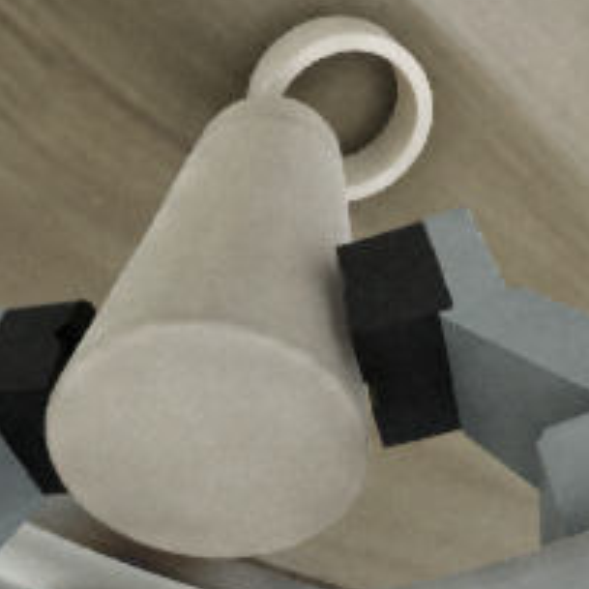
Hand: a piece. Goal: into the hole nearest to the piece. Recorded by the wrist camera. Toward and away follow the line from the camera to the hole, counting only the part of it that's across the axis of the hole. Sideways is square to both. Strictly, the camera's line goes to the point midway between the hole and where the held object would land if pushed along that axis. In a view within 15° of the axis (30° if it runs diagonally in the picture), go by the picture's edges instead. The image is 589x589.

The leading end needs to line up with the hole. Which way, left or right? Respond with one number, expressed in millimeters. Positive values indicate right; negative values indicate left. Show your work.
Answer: Leading end at (267, 166), hole at (347, 122)
Gap along the axis ≈ 13.1 mm
Pushed straight in, it lands at (258, 139)
Its miss has a component of 87.2 px left
Scale that way ≈ 4.64 px/mm
Offset = 87.2 / 4.64 = 18.8 mm
So: 18.8
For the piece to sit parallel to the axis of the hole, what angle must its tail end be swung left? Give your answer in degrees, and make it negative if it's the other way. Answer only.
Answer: -7
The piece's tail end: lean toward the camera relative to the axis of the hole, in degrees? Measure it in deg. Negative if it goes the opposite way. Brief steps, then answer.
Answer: Leading end at (267, 166)
50 mm back along its center line: (246, 274)
If it were straight, that would be at (321, 324)
The difference has a component of 67.8 px toward the camera
At about 5.52 px/mm, that's 67.8 / 5.52 = 12.3 mm
Its tail end leans asin(12.3 / 50) = 14° that way, so its leading end points away from the camera
So: 14
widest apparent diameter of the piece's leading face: 146 px
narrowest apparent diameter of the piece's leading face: 139 px
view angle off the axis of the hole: 28 deg
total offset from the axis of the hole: 19.7 mm
